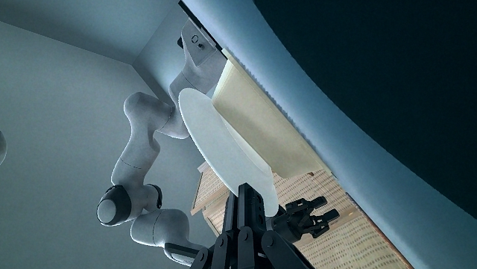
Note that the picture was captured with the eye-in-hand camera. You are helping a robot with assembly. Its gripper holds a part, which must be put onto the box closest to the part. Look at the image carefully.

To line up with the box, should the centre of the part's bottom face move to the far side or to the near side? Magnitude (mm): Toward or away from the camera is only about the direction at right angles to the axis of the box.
Unclear from this view: somewhere between 8 mm to the near side and 19 mm to the far side. I'd look again from closer, or from another side.
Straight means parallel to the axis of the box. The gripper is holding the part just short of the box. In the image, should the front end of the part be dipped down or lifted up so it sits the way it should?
up
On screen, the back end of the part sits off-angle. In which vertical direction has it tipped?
Up
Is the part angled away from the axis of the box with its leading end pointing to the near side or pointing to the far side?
far side
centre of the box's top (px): (249, 135)
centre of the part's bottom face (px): (245, 137)
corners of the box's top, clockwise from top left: (209, 103), (221, 98), (275, 155), (283, 181)
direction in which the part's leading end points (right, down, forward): [0.78, -0.59, -0.21]
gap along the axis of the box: 6 mm
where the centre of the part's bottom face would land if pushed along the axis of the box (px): (248, 134)
